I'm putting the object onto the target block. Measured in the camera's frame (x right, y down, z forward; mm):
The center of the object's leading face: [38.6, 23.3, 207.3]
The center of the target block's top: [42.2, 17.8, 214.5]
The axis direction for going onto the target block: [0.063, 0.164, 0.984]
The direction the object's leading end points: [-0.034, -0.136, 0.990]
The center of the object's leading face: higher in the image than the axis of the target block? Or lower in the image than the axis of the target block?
lower
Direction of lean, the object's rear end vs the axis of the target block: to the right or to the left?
right
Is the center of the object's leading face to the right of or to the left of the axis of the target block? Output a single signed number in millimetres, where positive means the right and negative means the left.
-3.2
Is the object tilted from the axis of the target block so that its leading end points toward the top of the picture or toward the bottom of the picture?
up
